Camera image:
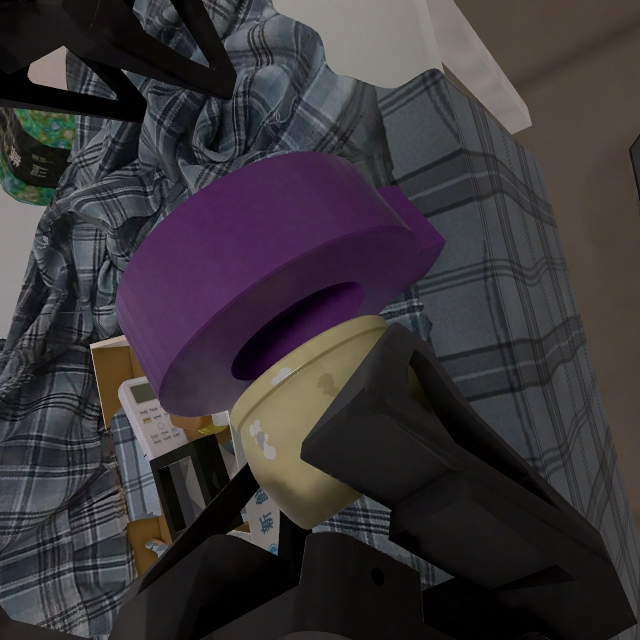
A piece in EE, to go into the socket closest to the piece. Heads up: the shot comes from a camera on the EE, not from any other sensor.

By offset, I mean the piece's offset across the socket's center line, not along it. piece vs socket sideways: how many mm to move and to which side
6.0 mm, right

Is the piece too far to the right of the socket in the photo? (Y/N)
N

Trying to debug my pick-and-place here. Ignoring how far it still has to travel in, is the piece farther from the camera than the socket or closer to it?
Closer

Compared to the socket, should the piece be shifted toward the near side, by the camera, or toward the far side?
Toward the far side, 38.6 mm.

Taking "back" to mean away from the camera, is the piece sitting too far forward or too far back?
too far forward
